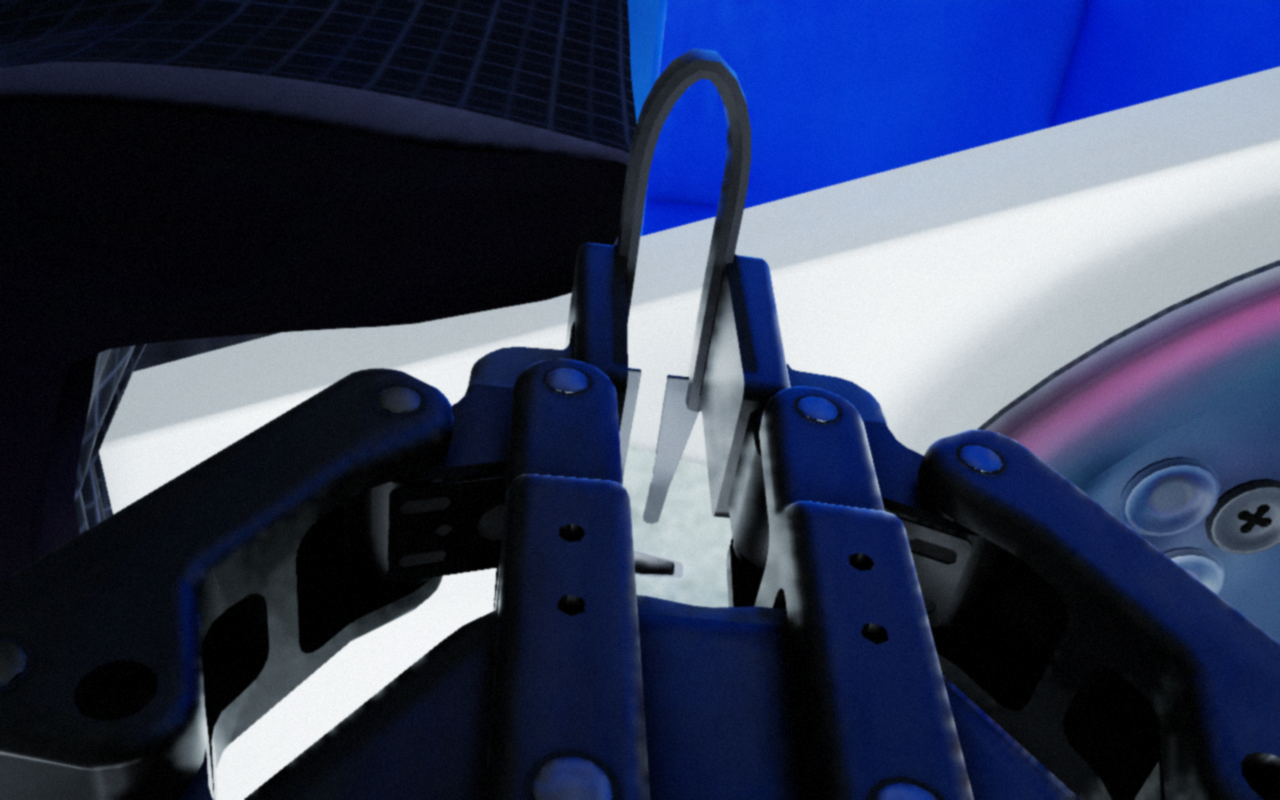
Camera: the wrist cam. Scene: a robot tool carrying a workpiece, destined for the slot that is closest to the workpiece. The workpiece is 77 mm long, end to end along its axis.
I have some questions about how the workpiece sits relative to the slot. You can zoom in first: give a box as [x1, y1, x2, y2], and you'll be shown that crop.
[470, 210, 920, 660]
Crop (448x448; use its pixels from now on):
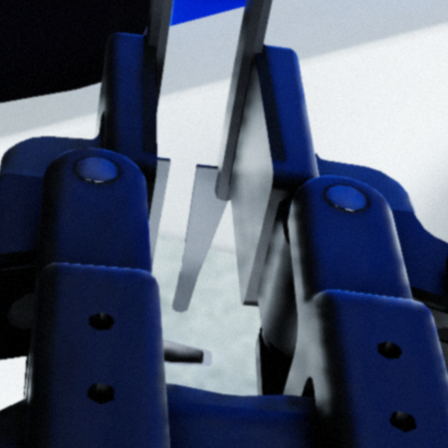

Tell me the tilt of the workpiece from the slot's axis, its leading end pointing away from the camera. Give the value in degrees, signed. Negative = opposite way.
-3

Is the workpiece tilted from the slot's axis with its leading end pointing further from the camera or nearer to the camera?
Nearer

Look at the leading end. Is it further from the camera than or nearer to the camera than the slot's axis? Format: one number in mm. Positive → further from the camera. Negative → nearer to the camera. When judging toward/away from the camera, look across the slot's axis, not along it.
-2

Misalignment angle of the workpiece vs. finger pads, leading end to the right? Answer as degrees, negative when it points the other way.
0

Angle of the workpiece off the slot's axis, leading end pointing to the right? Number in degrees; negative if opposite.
7

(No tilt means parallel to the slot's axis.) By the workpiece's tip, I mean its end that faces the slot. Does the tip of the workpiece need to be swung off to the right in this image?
No.

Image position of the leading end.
[159, 307]

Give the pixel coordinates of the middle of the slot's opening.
[156, 349]

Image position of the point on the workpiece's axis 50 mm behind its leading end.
[205, 30]

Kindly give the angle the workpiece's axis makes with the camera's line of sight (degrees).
55°

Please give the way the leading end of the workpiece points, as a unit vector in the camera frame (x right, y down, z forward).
[-0.14, 0.87, 0.48]

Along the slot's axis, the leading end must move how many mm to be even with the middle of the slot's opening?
10 mm

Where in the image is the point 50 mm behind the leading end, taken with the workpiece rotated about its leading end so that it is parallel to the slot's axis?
[244, 48]

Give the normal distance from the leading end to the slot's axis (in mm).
2 mm
